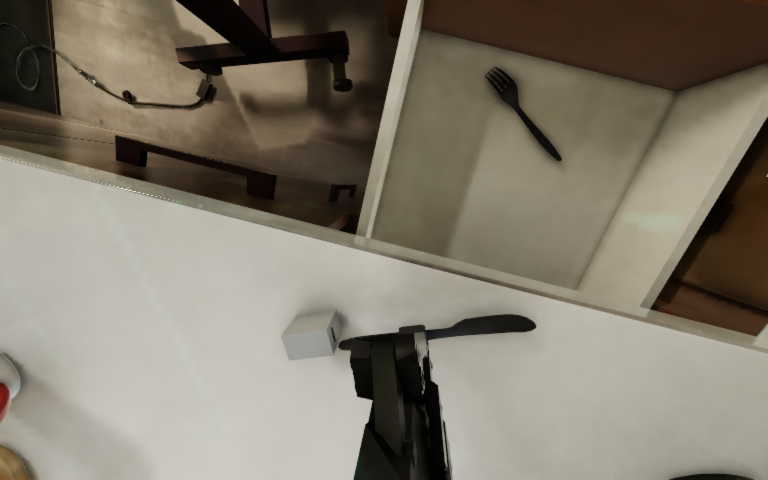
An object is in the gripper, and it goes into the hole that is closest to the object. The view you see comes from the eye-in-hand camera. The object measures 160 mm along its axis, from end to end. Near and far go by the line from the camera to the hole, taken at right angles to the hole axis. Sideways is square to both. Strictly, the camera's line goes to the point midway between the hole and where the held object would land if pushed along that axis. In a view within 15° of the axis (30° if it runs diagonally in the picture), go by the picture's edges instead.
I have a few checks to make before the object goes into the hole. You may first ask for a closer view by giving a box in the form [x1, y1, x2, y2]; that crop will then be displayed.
[270, 290, 370, 390]
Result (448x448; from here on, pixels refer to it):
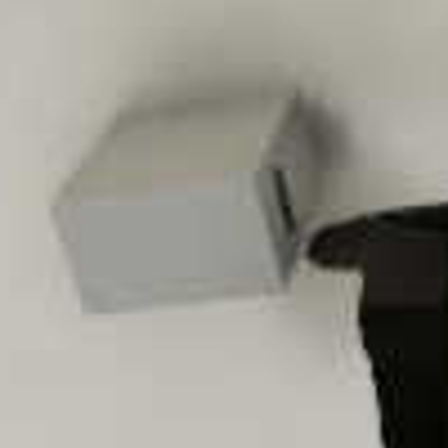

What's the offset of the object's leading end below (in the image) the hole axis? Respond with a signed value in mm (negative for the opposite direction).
9.3

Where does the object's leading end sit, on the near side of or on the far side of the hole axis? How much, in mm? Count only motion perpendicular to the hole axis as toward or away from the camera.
Hard to tell from this view: somewhere between 1.0 mm to the near side and 9.0 mm to the far side. A closer look or another angle would help.

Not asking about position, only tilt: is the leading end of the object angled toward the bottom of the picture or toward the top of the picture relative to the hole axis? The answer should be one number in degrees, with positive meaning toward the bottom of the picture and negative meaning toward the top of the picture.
1

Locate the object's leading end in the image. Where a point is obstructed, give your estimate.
(306, 251)

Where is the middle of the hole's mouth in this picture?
(284, 200)

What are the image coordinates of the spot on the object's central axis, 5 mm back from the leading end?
(332, 248)

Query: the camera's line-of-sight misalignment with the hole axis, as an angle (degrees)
70°

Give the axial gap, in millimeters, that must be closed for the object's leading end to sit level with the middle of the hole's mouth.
2.5 mm

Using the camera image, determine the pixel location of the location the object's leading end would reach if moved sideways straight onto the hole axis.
(297, 199)

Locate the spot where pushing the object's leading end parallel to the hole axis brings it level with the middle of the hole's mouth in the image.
(294, 252)

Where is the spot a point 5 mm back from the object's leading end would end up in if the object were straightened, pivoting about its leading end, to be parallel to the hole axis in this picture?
(332, 248)
